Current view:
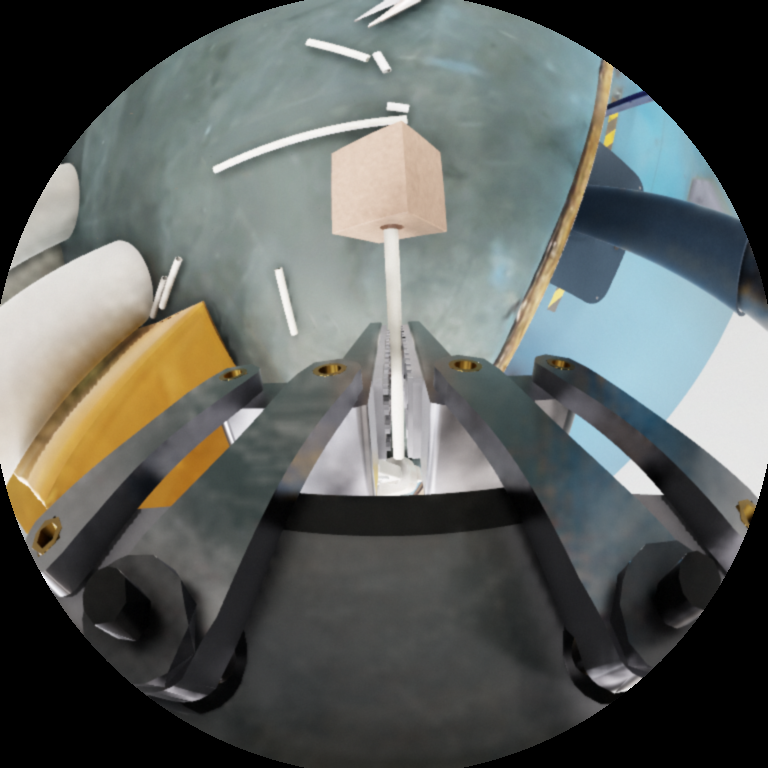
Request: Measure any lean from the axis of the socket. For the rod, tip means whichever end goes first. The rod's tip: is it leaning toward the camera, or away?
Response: toward
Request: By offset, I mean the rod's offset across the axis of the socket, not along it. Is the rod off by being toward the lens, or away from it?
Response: Toward the lens, 6.0 mm.
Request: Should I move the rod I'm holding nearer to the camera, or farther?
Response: I should move it farther.
